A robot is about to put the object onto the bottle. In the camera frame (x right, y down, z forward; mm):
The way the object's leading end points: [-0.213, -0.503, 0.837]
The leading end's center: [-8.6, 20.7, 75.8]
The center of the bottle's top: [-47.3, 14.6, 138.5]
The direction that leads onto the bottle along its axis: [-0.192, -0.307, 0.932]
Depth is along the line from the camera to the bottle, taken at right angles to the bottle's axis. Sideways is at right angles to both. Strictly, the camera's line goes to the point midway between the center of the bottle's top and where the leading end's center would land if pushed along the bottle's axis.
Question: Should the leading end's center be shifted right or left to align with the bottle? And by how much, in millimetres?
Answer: left, 23.3 mm
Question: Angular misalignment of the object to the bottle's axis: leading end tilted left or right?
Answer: left
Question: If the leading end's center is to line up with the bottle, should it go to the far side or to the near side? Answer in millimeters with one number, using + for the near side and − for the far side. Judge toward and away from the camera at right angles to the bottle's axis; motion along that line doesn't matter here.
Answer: -18.3
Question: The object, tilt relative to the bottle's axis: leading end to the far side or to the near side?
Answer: near side
